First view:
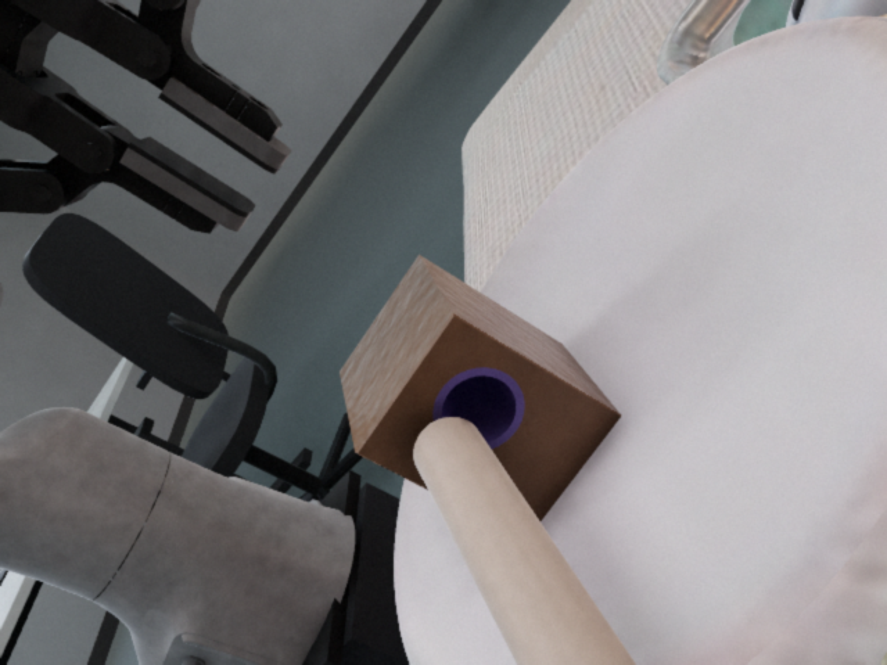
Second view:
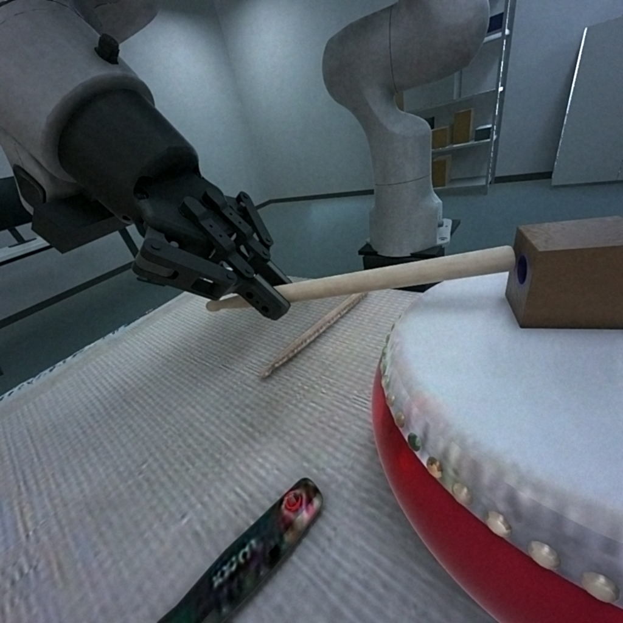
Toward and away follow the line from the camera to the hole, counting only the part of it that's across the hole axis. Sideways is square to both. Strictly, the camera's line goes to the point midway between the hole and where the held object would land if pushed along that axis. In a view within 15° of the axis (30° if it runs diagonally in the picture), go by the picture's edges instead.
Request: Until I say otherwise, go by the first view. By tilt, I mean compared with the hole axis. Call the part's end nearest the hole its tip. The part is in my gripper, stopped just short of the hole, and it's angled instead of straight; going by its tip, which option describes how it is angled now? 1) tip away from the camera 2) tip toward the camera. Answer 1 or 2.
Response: 2
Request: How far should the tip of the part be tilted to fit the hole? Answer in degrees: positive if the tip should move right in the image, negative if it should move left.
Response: +5°
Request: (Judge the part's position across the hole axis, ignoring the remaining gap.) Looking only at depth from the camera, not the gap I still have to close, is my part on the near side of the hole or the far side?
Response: It's on the far side.
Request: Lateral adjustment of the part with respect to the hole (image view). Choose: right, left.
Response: Right
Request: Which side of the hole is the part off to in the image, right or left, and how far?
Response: Left, 10.0 mm
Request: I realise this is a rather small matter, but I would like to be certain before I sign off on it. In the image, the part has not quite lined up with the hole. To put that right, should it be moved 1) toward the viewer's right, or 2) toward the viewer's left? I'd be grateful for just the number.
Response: 1
